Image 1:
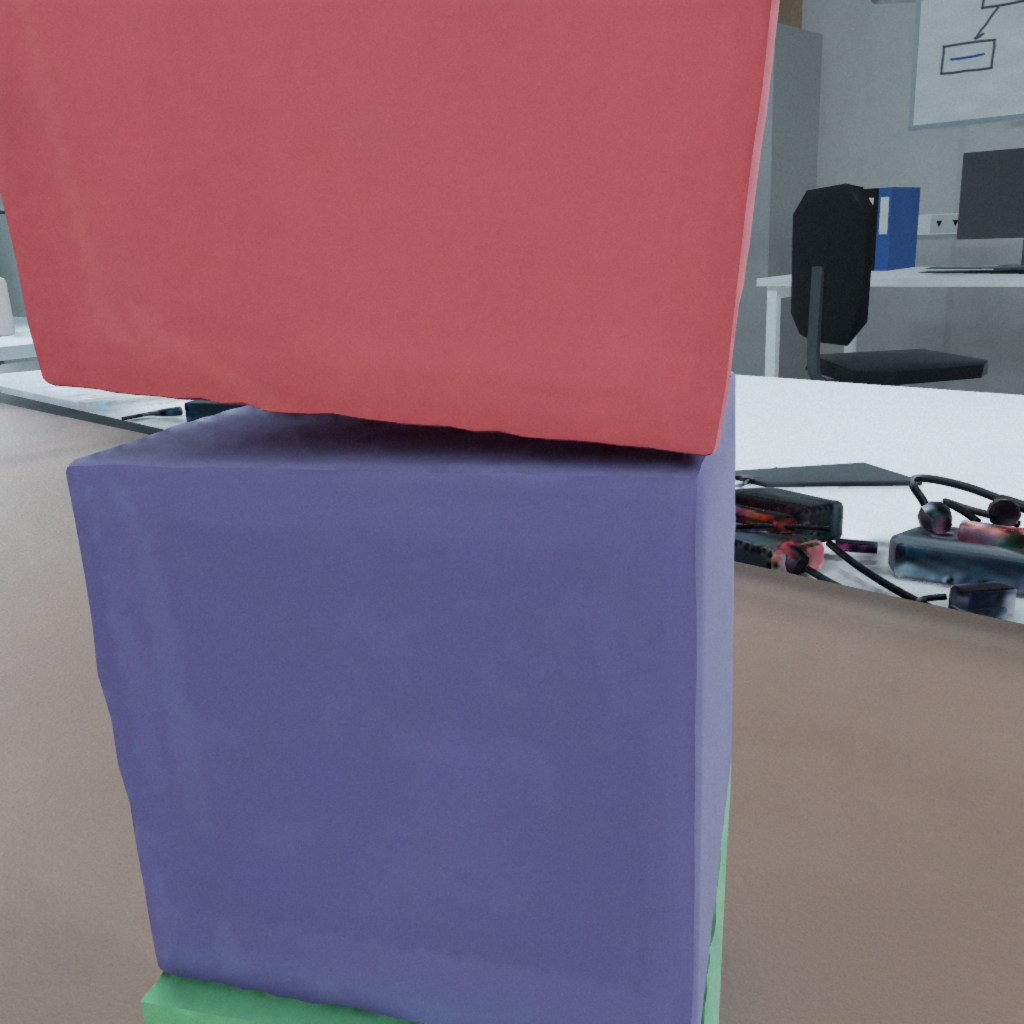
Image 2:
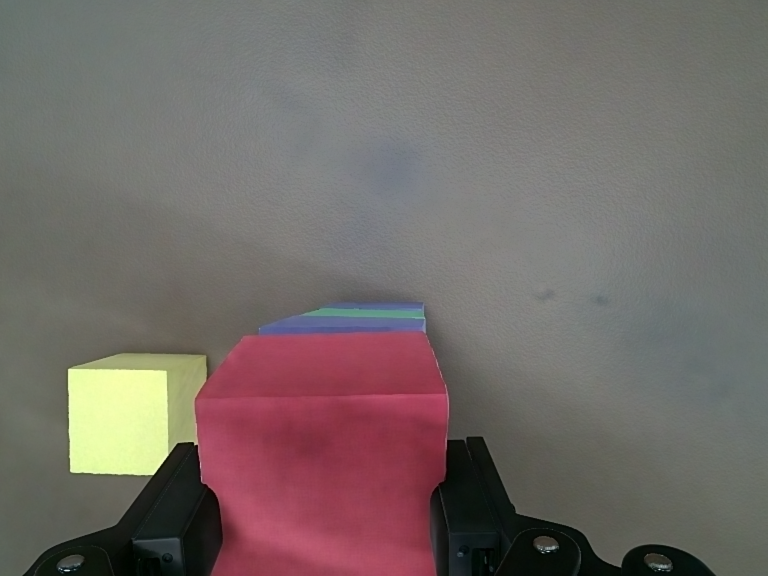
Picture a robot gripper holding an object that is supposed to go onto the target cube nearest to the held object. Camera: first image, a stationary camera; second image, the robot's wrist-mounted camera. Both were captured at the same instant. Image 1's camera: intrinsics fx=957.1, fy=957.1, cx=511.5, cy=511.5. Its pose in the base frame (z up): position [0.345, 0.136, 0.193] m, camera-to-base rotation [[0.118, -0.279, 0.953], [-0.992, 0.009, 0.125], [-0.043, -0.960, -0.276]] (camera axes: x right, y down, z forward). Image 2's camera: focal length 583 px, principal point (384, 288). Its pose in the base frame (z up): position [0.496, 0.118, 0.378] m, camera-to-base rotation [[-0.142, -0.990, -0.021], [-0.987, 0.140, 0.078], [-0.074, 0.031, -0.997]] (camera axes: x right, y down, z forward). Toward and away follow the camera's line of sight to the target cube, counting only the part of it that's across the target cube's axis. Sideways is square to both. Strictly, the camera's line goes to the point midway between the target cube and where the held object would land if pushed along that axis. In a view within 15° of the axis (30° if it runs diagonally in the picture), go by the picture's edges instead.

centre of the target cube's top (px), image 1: (459, 405)
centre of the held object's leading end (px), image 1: (456, 333)
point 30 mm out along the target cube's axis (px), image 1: (442, 121)
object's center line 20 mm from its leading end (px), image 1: (455, 140)
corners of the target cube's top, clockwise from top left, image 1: (52, 462), (335, 370), (738, 367), (704, 476)
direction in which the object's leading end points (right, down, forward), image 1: [-0.02, 0.90, 0.44]
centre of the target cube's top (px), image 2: (339, 410)
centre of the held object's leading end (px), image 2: (336, 417)
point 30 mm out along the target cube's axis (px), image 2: (324, 434)
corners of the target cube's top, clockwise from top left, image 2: (257, 324), (423, 326), (422, 498), (257, 493)
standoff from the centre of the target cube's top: 8 mm
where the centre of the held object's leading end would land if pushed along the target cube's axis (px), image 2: (340, 411)
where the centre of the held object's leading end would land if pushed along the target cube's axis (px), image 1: (460, 406)

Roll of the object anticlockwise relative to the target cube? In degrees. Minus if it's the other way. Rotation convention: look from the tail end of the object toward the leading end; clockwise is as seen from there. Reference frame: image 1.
1.1

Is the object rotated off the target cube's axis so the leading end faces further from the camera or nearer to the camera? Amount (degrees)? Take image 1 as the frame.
10.3° further

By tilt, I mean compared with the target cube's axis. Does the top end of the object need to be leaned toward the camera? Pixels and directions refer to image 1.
No

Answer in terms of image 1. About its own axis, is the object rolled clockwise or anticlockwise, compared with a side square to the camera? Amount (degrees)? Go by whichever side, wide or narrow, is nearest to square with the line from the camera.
17.0° clockwise
